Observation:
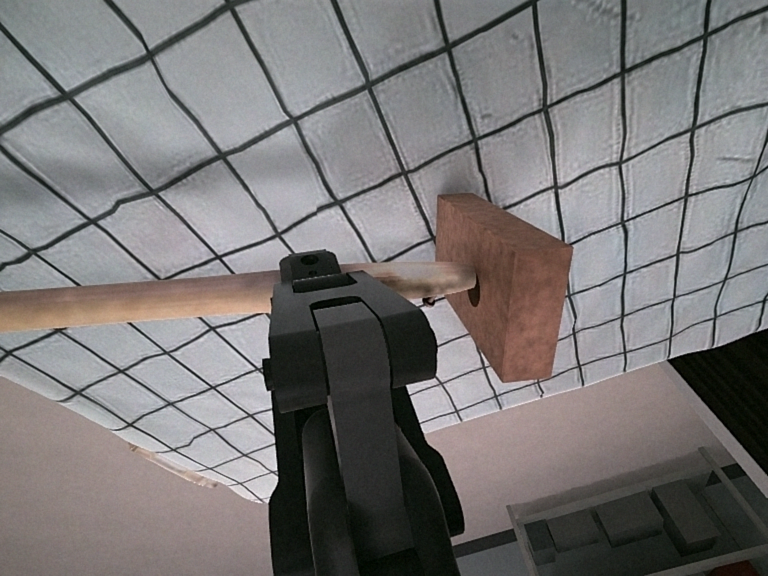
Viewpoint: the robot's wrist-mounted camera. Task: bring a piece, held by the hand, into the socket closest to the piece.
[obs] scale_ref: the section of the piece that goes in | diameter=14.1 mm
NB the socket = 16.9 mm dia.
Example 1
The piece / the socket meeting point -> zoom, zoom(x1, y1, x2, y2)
zoom(340, 210, 500, 370)
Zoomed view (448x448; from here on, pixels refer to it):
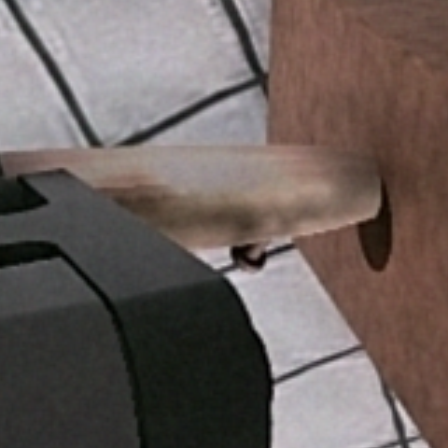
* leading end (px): (370, 184)
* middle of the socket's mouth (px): (373, 219)
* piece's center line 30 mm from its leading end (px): (178, 199)
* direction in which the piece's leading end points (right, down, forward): [0.99, -0.08, 0.11]
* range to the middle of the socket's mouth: 18.3 cm
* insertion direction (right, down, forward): [0.99, -0.08, 0.12]
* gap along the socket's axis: 2 mm
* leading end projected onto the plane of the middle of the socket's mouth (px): (380, 183)
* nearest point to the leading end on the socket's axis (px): (362, 220)
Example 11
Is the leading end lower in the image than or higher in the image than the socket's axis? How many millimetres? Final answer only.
higher, 6 mm
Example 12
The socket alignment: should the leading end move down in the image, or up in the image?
down
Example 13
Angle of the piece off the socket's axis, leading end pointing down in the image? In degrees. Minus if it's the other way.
0.0
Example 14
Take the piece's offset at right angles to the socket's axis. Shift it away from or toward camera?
Away
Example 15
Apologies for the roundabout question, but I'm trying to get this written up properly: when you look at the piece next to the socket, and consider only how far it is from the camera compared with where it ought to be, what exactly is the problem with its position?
It's too close to the camera
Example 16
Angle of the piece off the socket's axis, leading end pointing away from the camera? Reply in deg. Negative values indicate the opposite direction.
-0.4
